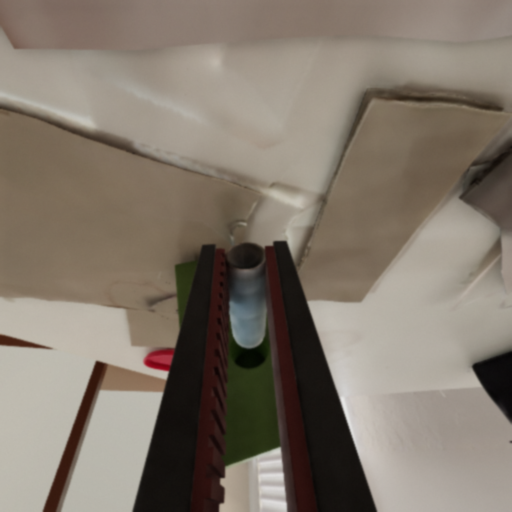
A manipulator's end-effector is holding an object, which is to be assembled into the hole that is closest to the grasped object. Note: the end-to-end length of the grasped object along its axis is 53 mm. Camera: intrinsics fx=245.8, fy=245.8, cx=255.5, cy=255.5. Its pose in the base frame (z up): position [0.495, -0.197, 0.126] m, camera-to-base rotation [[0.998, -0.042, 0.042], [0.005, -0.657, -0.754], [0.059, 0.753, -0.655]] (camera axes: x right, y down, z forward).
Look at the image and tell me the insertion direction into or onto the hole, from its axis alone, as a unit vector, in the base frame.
[0.00, -1.00, 0.00]

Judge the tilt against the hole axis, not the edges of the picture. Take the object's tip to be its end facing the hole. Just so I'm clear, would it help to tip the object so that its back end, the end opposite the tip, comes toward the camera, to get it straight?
Yes

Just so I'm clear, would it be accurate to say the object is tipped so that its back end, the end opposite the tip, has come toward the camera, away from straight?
No

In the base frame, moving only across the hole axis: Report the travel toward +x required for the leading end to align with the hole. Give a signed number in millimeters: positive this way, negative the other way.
-0.3

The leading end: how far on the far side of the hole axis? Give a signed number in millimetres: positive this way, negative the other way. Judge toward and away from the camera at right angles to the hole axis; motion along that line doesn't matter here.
-1.7

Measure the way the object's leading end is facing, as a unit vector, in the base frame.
[0.00, -0.99, 0.11]

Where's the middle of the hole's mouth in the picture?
(249, 348)

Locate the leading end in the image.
(249, 335)

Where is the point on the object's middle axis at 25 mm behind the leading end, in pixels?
(248, 304)

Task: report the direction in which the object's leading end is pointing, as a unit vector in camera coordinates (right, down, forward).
[0.00, 0.73, 0.68]

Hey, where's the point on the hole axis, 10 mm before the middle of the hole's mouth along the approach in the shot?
(249, 341)

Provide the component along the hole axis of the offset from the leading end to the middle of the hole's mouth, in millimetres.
21.6

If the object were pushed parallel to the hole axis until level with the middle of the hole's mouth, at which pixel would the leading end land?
(250, 351)
